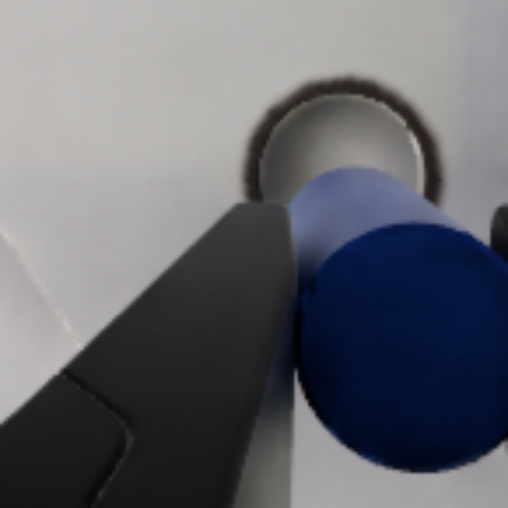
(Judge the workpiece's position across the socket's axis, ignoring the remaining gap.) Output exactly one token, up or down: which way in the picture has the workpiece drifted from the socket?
down
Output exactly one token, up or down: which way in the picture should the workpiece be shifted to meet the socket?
up
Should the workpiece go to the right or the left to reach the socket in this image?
The left
